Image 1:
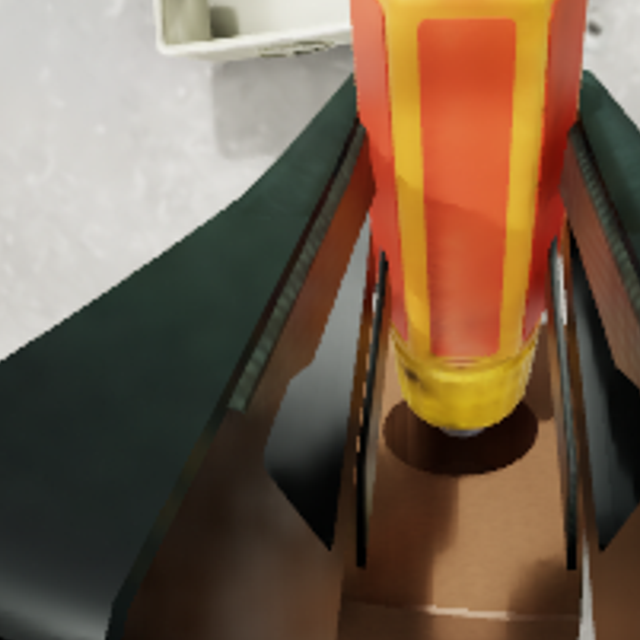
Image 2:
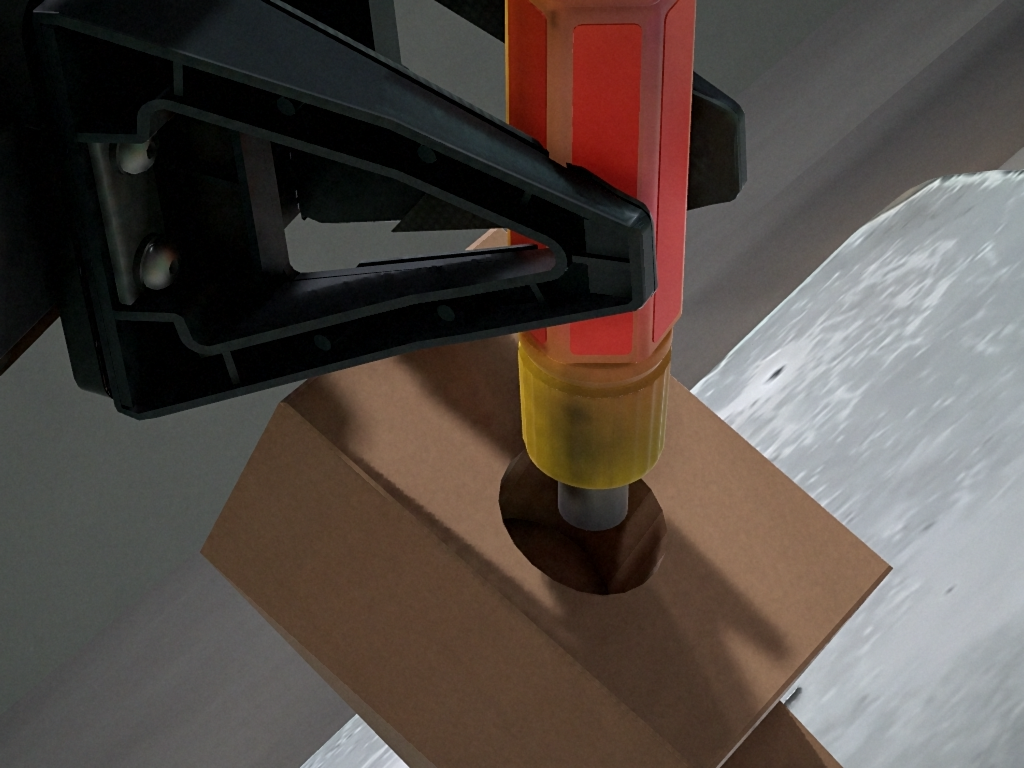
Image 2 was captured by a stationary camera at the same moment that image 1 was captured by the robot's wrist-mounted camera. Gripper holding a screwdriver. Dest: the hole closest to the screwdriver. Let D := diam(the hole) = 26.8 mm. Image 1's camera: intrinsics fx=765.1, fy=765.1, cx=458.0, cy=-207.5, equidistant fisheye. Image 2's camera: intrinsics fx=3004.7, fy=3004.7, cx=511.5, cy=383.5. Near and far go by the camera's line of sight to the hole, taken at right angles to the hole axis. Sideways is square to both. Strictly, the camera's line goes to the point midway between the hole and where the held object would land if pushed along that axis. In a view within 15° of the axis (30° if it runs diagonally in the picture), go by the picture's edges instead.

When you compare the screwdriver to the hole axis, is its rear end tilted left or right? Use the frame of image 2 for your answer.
left
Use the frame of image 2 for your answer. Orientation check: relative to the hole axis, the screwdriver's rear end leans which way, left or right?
left
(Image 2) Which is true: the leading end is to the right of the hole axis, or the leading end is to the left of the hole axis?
right
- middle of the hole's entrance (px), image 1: x=460, y=427
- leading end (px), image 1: x=463, y=414
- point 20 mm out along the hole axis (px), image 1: x=459, y=341
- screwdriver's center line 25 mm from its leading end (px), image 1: x=463, y=345
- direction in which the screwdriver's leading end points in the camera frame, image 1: [0.00, 0.96, 0.29]
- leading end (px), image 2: x=592, y=510
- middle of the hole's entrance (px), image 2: x=583, y=516
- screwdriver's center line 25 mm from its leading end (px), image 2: x=595, y=383
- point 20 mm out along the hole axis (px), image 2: x=635, y=441
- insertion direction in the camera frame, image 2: [-0.36, 0.57, 0.74]
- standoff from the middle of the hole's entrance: 2.8 mm
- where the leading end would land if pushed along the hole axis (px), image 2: x=585, y=520
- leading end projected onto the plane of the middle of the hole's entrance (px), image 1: x=463, y=425
